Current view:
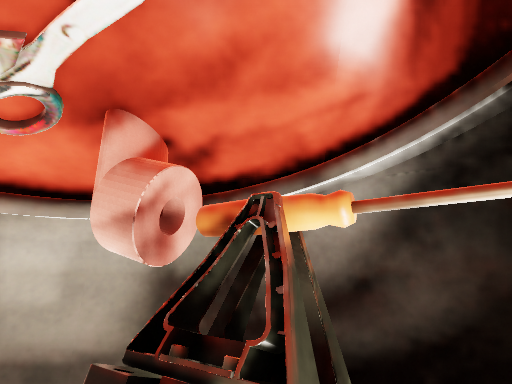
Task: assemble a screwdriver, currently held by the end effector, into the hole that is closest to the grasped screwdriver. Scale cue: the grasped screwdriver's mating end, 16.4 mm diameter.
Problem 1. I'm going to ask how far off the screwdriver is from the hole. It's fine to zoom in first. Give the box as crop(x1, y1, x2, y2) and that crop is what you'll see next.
crop(140, 160, 260, 280)
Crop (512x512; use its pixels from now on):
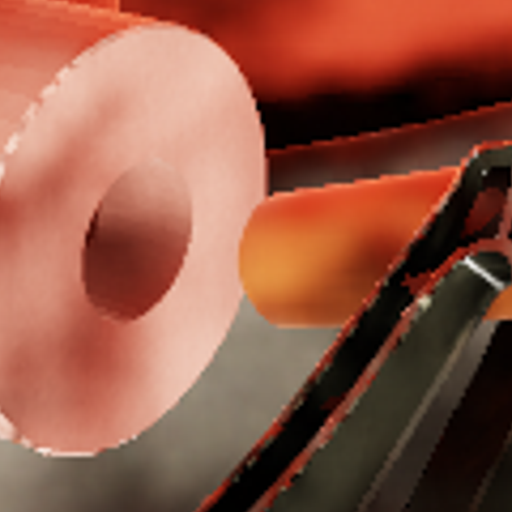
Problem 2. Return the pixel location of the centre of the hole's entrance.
[140, 241]
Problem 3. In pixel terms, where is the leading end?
[259, 263]
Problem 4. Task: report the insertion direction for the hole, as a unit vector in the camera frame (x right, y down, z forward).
[-0.90, -0.20, 0.39]
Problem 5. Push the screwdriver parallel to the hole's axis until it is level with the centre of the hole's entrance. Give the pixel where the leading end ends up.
[136, 228]
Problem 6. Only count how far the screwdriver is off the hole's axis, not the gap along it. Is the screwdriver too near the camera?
Yes
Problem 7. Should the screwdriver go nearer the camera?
No
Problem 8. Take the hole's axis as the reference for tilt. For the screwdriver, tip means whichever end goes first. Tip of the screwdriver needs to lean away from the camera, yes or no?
No
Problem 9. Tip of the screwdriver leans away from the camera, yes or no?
Yes
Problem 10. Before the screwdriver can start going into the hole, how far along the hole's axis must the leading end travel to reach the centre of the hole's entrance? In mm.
19 mm
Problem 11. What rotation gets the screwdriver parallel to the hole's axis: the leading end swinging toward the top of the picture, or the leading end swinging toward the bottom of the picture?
Up
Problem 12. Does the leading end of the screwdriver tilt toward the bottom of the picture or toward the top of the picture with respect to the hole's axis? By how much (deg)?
16° down
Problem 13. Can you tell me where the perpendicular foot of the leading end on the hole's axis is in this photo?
[262, 276]
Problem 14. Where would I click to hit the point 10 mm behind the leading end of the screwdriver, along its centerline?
[326, 256]
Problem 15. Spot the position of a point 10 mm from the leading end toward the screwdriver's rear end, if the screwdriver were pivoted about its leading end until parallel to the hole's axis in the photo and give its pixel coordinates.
[330, 283]
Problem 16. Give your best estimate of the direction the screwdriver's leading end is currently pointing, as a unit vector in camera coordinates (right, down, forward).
[-0.86, 0.13, 0.49]
